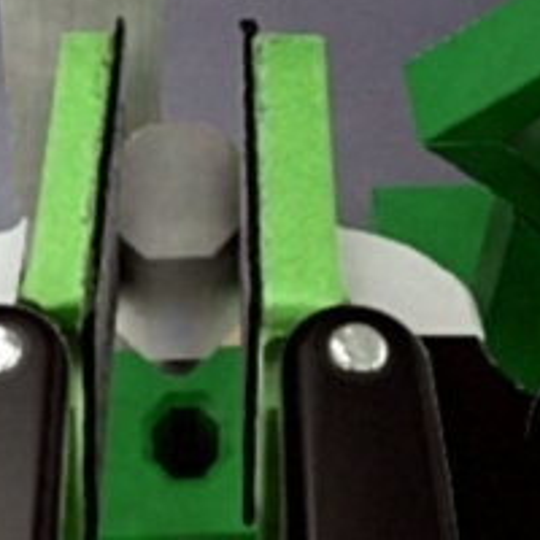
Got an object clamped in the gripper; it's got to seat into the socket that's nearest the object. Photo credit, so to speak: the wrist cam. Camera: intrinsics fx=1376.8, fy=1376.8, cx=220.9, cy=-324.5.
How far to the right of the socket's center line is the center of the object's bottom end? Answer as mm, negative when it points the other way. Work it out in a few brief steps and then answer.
Leading end at (175, 363), socket at (186, 436)
Gap along the axis ≈ 21.5 mm
Pushed straight in, it lands at (173, 448)
Its miss has a component of 13.4 px to the left
Scale that way ≈ 7.64 px/mm
Offset = 13.4 / 7.64 = 1.8 mm
Answer: -1.8

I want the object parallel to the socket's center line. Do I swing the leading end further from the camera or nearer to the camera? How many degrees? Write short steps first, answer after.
If it were straight, the object would be seen about 27° from end-on
It's seen about 26° from end-on
Its rear end leans 27 - 26 = 1° nearer to the camera, so its leading end points further from the camera
Answer: 1° nearer

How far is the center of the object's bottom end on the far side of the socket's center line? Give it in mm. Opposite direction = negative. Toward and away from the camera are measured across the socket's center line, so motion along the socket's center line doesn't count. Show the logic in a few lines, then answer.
Leading end at (175, 363), socket at (186, 436)
Gap along the axis ≈ 21.5 mm
Pushed straight in, it lands at (173, 448)
Its miss has a component of 12.6 px nearer to the camera
Scale that way ≈ 7.93 px/mm
Offset = 12.6 / 7.93 = 1.6 mm
Answer: -1.6

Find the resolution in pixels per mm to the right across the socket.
7.6

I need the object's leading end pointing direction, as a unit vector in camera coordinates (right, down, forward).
[-0.02, 0.79, 0.61]

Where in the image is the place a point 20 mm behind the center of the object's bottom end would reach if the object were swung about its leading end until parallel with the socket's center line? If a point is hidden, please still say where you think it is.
(178, 272)
